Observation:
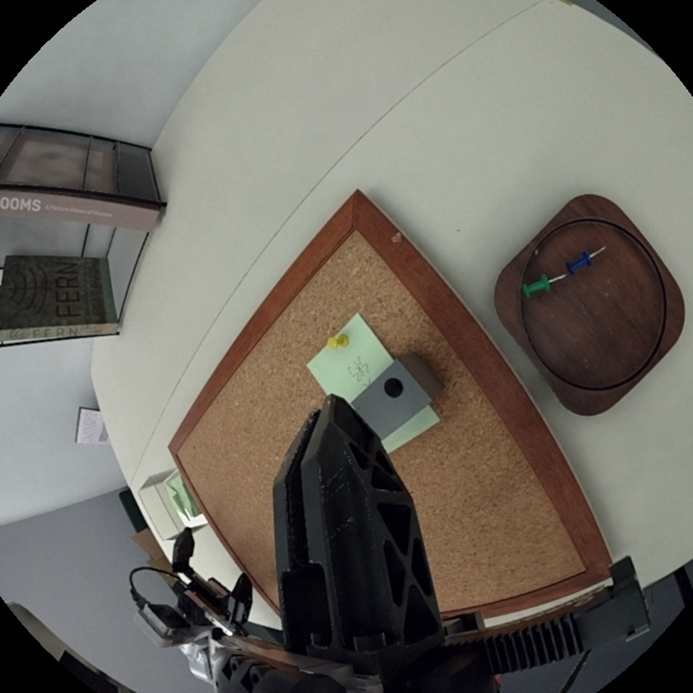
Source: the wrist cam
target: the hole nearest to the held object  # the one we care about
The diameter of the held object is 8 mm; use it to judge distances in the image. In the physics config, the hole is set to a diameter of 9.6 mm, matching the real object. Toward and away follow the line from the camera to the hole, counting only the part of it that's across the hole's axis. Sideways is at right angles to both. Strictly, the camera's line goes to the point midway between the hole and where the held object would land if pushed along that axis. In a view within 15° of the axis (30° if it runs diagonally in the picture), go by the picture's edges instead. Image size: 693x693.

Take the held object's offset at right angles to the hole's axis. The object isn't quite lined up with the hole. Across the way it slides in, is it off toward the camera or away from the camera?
away
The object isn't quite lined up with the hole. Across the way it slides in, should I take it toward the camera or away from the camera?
toward
